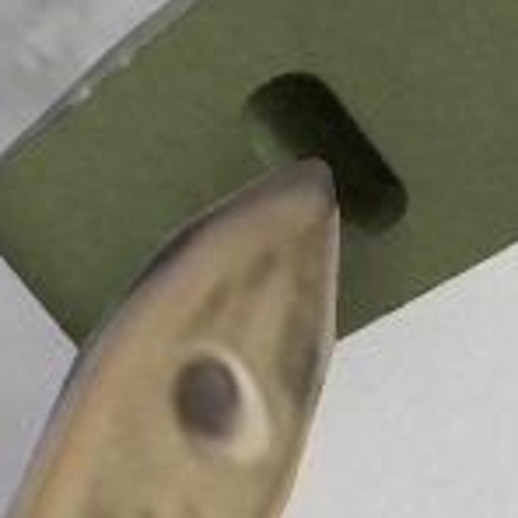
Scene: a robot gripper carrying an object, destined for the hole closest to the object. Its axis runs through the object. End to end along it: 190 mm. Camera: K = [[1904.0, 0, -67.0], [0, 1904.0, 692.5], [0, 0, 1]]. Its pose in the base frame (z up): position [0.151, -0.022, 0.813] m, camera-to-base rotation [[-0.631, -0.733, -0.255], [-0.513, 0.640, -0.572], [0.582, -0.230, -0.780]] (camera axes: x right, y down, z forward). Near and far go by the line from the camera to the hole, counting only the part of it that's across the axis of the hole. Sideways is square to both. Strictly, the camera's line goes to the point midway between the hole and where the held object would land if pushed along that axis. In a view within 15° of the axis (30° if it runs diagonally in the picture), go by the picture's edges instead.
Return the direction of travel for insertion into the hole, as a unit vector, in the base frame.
[0.00, -1.00, 0.00]
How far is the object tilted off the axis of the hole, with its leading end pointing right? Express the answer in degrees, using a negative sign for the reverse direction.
-10
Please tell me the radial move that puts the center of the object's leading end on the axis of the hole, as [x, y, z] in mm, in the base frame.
[-0.3, 0.0, -0.4]
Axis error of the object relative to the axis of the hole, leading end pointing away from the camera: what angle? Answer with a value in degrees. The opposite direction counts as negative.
-6
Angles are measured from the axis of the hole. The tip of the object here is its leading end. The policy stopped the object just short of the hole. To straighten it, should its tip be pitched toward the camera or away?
Its tip should be pitched away from the camera.
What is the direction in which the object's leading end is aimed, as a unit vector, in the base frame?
[0.20, -0.98, 0.05]
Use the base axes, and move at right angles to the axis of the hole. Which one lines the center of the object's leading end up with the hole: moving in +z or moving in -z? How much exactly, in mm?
0.4 mm -z
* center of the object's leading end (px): (310, 171)
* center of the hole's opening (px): (322, 160)
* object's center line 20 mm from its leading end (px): (242, 316)
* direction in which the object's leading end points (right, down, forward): [0.40, -0.78, 0.47]
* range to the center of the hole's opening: 19.4 cm
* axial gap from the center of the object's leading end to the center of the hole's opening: 3.1 mm
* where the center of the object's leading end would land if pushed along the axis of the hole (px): (323, 156)
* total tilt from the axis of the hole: 12 degrees
